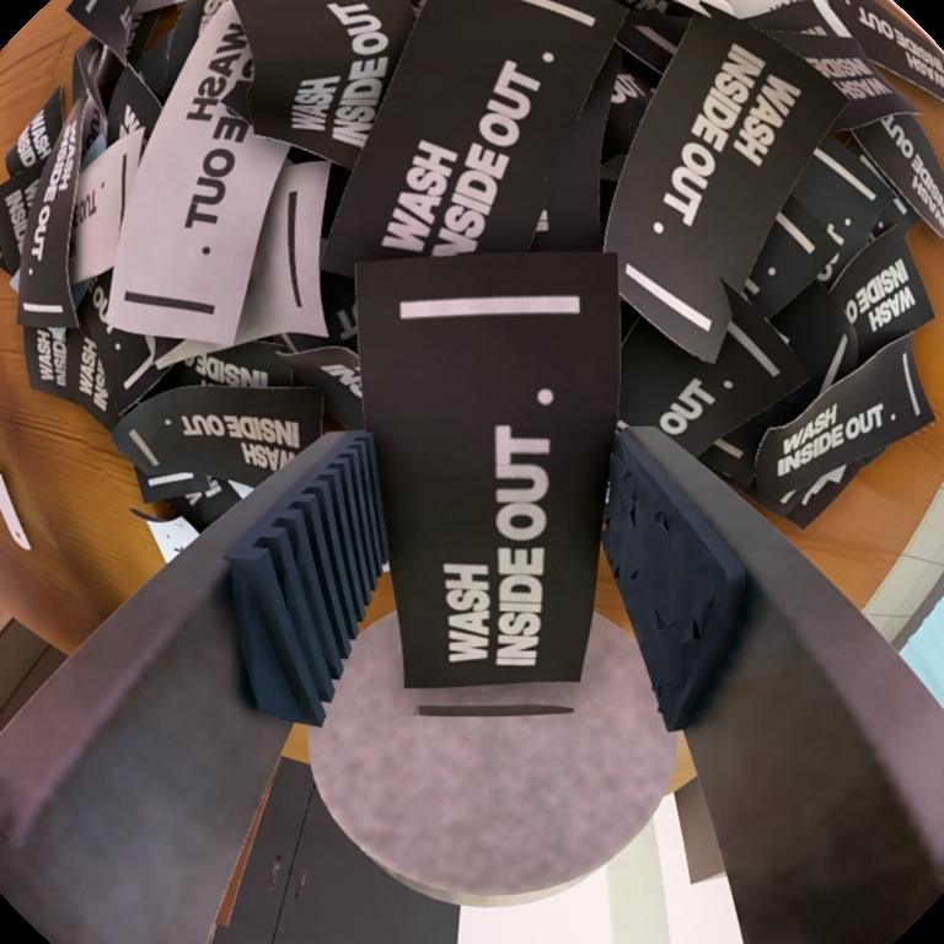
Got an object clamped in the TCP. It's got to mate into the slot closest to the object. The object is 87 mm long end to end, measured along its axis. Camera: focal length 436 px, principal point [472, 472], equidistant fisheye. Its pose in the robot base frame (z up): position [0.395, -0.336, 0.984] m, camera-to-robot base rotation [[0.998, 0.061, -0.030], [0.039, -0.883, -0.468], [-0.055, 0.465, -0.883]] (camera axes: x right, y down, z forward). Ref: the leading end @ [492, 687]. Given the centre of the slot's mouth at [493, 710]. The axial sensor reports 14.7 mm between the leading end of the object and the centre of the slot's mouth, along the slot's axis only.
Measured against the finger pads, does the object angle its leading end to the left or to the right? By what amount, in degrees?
0°

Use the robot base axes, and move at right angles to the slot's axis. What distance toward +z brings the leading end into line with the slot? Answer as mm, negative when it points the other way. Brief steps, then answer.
Move to the right ≈ 0.4 mm, along [1.00, 0.06, 0.00]
Move further from the camera ≈ 2.3 mm, along [0.00, 0.00, -1.00]
z: 0.4 × 0.0 + 2.3 × -1.0 = -2.3 mm
So: -2.3

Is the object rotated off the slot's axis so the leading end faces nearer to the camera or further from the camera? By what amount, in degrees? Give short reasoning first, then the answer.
If it were straight, the object would be seen about 34° from end-on
It's seen about 41° from end-on
Its rear end leans 41 - 34 = 7° further from the camera, so its leading end points nearer to the camera
So: 7° nearer

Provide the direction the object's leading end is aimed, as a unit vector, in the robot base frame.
[0.08, -0.99, 0.11]

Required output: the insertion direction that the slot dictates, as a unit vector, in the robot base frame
[0.06, -1.00, 0.00]

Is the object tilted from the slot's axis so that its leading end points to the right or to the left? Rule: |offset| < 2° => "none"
none

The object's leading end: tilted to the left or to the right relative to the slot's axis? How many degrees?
1° right

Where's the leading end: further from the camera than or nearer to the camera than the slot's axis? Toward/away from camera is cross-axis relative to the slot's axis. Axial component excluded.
Nearer

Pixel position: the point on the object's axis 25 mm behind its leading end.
[491, 603]

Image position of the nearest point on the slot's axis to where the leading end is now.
[494, 679]

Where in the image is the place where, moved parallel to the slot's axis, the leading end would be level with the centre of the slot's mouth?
[491, 718]
